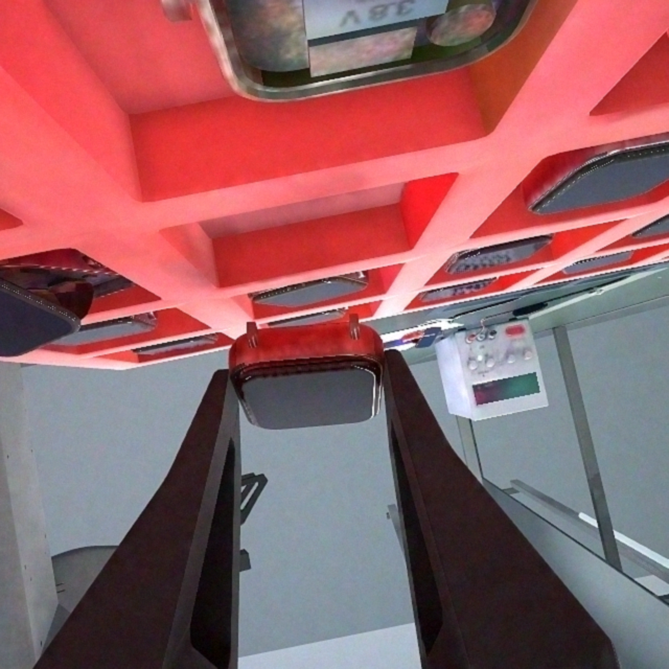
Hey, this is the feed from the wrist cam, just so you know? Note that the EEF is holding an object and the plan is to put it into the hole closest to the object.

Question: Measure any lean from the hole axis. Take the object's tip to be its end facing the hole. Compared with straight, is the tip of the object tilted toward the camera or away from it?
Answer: The tip is tilted 23° away from the camera.

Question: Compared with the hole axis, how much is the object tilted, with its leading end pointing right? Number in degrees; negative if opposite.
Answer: +6

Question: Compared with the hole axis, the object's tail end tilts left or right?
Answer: Left

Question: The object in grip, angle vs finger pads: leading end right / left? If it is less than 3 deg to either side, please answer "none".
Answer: none

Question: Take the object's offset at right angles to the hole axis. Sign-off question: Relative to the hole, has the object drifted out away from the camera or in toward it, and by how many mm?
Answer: Out away from the camera, 18.4 mm

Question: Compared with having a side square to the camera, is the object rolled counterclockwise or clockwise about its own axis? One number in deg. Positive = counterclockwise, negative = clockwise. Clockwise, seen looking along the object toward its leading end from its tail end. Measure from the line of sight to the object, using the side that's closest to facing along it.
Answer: +2
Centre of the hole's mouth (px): [313, 243]
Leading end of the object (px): [308, 355]
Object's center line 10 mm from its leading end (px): [310, 392]
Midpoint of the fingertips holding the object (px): [308, 372]
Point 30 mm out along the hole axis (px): [339, 373]
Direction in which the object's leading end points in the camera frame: [-0.08, -0.88, 0.46]
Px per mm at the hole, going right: 4.4
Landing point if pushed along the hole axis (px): [290, 265]
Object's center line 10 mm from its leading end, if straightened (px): [316, 394]
